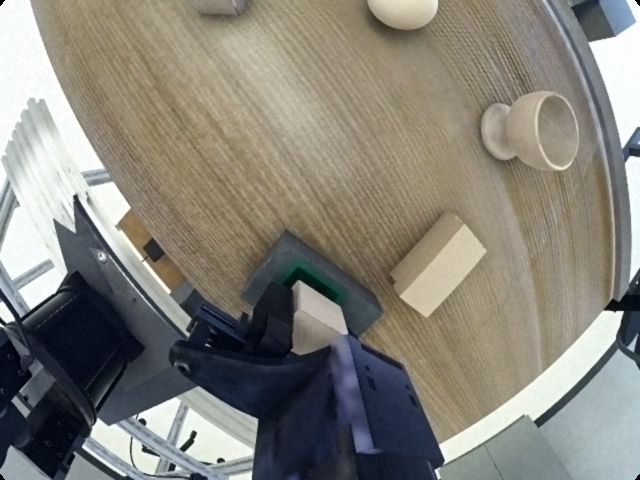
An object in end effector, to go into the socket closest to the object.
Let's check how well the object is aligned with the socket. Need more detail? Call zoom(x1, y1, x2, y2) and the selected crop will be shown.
zoom(210, 230, 360, 380)
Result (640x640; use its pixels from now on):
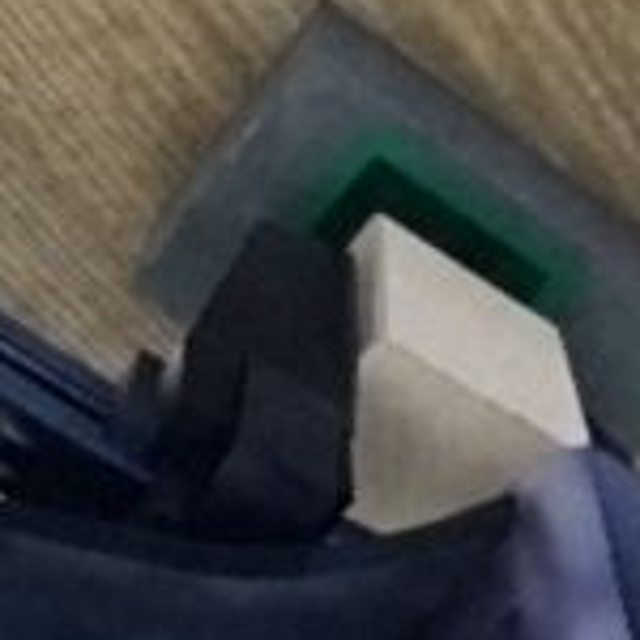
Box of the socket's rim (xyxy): [244, 152, 555, 419]
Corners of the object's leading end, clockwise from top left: x=377, y=209, x=562, y=329, x=428, y=473, x=247, y=368
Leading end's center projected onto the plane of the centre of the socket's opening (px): x=402, y=304
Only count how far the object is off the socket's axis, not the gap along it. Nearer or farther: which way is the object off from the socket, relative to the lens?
Farther
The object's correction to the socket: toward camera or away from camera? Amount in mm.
Toward camera, 1.6 mm.
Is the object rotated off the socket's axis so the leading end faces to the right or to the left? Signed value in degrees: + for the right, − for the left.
-1
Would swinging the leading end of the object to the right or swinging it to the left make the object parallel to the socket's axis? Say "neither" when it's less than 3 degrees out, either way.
neither
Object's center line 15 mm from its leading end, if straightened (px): x=406, y=417
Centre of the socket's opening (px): x=398, y=294
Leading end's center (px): x=404, y=350
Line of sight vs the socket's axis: 30 degrees
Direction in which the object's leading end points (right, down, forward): [-0.08, -0.29, 0.95]
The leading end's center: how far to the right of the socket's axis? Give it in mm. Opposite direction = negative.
0.5
